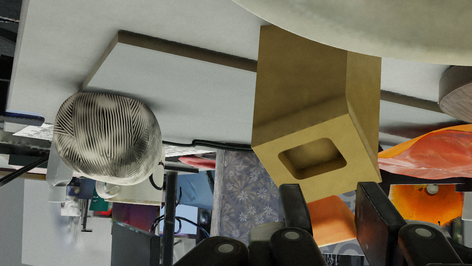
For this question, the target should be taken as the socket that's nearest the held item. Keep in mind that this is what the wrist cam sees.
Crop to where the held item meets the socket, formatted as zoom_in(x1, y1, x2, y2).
zoom_in(250, 80, 430, 260)
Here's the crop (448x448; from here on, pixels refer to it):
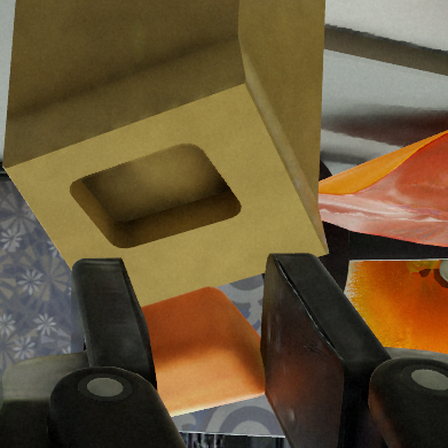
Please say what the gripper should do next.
Tilt the held item's rear end 3.1° nearer to the camera, pivoting on its leading end. Shift the held item 2.2 mm to the left. Then guide it straight in.
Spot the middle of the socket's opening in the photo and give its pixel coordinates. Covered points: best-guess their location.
[155, 198]
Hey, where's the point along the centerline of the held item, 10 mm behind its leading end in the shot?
[183, 377]
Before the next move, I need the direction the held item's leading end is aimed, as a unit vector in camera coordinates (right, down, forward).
[0.06, -0.67, 0.74]
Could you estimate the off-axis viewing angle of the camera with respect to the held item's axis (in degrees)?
51.2
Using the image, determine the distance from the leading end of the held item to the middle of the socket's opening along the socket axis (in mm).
29.7
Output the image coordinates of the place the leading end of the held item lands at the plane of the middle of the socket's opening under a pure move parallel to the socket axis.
[167, 197]
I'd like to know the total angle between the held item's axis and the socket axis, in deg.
3.1
